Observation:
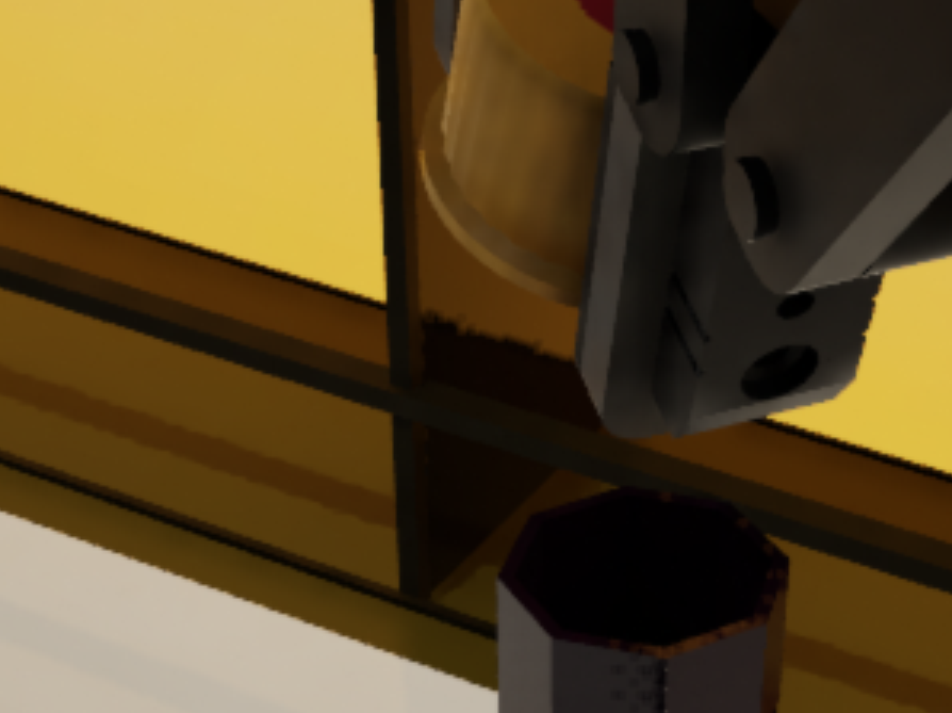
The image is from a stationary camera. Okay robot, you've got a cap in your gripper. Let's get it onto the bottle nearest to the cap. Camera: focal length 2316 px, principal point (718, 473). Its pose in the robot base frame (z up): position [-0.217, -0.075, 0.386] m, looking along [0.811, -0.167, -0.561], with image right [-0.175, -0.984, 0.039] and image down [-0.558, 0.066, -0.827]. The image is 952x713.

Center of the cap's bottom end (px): (614, 173)
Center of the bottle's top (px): (645, 566)
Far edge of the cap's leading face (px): (627, 46)
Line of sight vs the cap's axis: 47°
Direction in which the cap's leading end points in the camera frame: [-0.21, 0.62, 0.76]
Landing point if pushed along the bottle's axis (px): (609, 494)
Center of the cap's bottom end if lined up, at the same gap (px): (654, 236)
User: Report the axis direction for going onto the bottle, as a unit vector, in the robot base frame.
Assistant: [0.00, 0.00, -1.00]
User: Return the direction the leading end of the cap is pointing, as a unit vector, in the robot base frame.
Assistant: [0.30, 0.12, -0.95]
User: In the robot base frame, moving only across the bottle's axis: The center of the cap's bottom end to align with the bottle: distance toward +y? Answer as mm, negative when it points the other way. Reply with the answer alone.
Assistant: -1.7
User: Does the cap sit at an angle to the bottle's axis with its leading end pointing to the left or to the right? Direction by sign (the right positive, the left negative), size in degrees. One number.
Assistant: -9
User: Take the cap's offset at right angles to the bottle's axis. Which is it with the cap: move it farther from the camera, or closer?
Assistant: Move it closer to the camera, 11.0 mm.
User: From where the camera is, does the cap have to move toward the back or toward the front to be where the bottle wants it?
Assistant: front
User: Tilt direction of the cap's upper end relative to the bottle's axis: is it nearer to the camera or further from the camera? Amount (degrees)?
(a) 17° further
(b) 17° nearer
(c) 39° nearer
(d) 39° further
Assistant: b
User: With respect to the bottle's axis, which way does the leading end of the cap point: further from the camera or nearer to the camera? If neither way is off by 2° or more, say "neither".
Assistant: Further
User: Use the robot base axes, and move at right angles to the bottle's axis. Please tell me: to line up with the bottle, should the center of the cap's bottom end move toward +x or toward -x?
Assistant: -x
